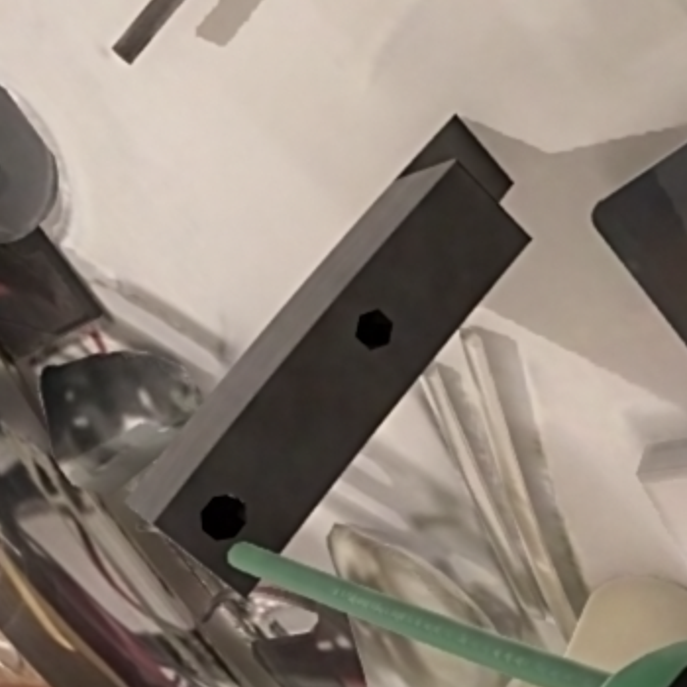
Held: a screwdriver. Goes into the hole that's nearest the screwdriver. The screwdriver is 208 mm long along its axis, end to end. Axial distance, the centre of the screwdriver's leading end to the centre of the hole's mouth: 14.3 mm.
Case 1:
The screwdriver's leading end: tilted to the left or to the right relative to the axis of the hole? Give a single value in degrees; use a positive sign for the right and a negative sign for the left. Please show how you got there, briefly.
Leading end at (239, 554)
50 mm back along its center line: (346, 598)
If it were straight, that would be at (313, 601)
The difference has a component of 33.6 px to the right
At about 6.02 px/mm, that's 33.6 / 6.02 = 5.6 mm
Its back end leans asin(5.6 / 50) = 6° that way, so its leading end points to the left
So: -6
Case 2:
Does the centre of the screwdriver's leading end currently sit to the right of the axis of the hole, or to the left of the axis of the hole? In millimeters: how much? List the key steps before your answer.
Leading end at (239, 554), hole at (224, 516)
Gap along the axis ≈ 14.3 mm
Pushed straight in, it lands at (223, 543)
Its miss has a component of 1.9 px to the left
Scale that way ≈ 4.68 px/mm
Offset = 1.9 / 4.68 = 0.4 mm
So: left, 0.4 mm
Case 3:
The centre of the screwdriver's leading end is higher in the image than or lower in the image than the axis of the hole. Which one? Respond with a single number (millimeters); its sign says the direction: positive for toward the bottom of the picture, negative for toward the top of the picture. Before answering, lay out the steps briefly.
Leading end at (239, 554), hole at (224, 516)
Gap along the axis ≈ 14.3 mm
Pushed straight in, it lands at (223, 543)
Its miss has a component of 26.6 px toward the bottom of the picture
Scale that way ≈ 4.86 px/mm
Offset = 26.6 / 4.86 = 5.5 mm
So: +5.5
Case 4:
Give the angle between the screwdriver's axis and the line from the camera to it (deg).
22°
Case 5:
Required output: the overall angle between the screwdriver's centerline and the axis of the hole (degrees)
6°
